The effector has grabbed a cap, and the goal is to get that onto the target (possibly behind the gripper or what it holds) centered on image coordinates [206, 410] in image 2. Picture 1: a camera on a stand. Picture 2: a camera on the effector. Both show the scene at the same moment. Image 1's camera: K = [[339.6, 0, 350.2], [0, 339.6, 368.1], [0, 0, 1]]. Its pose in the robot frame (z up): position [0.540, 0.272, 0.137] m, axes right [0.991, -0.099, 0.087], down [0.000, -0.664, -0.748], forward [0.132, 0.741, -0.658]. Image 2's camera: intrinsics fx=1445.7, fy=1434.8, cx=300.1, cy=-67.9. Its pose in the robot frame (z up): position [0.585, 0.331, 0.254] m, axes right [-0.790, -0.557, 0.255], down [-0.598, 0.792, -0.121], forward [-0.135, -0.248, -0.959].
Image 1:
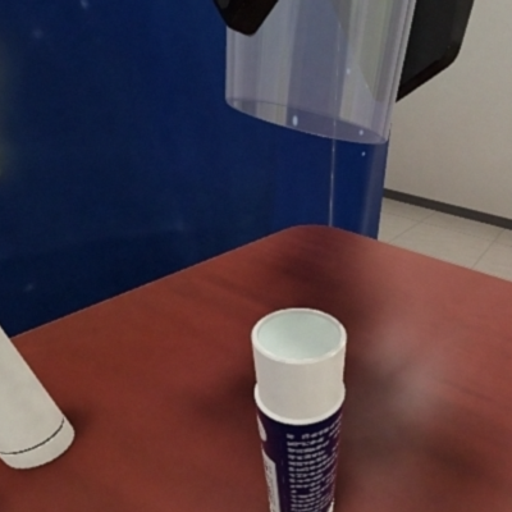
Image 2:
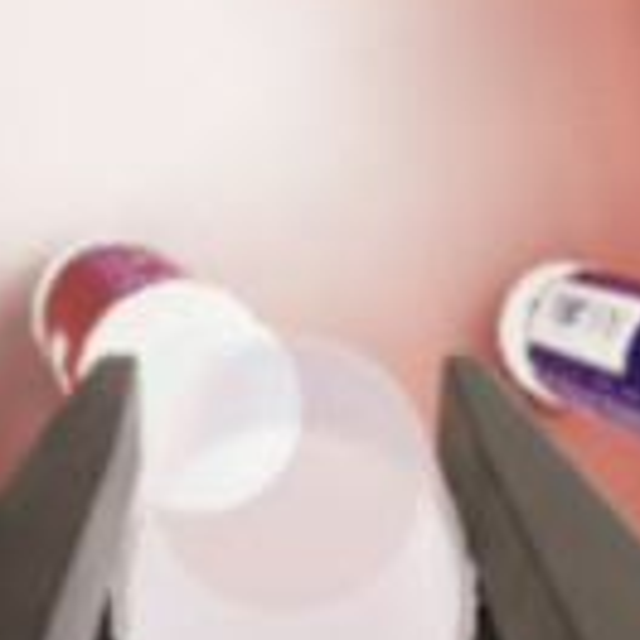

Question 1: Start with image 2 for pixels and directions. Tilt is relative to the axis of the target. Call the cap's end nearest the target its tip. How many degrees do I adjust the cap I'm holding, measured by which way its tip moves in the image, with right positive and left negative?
-13°
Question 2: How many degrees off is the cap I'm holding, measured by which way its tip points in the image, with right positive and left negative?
13°
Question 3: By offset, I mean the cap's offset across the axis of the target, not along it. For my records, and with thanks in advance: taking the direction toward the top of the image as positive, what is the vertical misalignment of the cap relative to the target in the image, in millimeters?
+2.2 mm
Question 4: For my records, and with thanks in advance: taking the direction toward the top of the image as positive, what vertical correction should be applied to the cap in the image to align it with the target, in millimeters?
-2.2 mm
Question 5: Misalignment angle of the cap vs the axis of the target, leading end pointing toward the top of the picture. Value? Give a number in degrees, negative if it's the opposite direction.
6
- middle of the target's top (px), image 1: (299,332)
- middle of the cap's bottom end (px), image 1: (309,124)
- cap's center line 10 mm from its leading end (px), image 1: (319,41)
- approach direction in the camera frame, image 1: [-0.09, 0.75, 0.66]
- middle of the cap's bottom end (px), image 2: (287,479)
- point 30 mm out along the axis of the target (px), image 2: (268,473)
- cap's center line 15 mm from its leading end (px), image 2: (291,550)
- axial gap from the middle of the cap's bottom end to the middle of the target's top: 41.1 mm
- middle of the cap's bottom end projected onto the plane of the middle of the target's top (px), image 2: (198,390)
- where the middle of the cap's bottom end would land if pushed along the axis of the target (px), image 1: (308,335)
